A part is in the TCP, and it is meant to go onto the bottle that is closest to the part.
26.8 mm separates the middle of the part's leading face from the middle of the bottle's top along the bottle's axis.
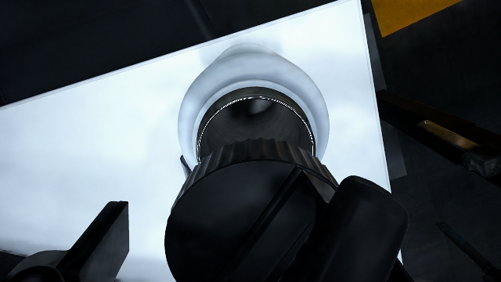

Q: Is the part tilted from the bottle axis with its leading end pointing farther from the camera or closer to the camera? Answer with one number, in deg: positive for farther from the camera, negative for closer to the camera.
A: 0
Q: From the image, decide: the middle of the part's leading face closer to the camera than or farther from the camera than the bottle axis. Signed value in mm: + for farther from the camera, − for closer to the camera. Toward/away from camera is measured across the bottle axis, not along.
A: 16.3
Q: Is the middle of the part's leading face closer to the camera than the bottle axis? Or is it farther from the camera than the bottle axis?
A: Farther
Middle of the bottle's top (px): x=255, y=154
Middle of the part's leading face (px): x=259, y=214
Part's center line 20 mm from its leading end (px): x=262, y=244
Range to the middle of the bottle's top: 15.0 cm
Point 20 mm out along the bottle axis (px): x=257, y=172
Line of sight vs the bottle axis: 22 deg
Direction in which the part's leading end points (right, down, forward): [-0.01, -0.33, 0.94]
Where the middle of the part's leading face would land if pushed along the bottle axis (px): x=257, y=184
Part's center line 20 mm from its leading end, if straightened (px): x=262, y=244
